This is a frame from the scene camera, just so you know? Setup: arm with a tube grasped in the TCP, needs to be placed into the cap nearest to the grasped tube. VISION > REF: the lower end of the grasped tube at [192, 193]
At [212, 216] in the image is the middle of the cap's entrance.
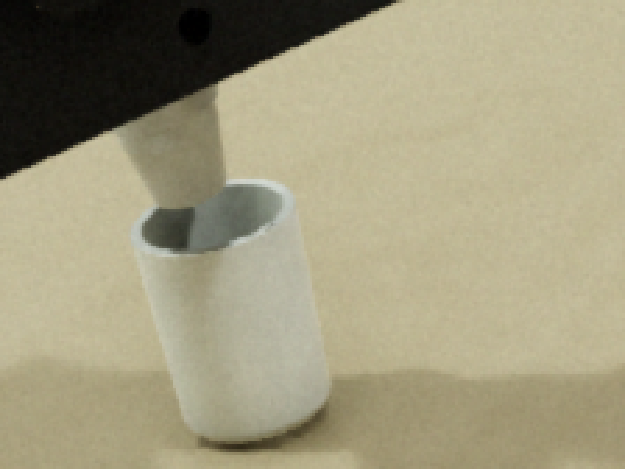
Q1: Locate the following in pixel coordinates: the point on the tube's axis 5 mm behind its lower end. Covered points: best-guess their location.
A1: [175, 145]
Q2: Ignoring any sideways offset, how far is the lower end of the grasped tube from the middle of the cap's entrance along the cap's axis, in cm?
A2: 0.30 cm
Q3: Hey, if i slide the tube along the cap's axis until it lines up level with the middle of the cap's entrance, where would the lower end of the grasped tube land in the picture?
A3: [199, 224]
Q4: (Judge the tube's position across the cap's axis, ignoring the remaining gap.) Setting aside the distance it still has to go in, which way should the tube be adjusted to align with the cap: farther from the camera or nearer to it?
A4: Farther
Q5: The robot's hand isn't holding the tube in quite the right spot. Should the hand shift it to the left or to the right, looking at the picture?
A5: It should shift it to the right.
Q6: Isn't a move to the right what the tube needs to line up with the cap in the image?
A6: Yes
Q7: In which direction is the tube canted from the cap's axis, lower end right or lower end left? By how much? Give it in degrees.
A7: 5° right
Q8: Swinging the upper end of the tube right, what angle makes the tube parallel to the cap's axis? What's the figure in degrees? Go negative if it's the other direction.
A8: 5
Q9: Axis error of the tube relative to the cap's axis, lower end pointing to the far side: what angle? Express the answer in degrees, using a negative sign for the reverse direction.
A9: 3
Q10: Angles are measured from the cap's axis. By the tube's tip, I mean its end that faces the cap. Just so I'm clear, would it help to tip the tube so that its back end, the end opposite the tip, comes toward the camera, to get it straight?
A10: No
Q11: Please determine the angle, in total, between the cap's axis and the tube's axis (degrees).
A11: 6
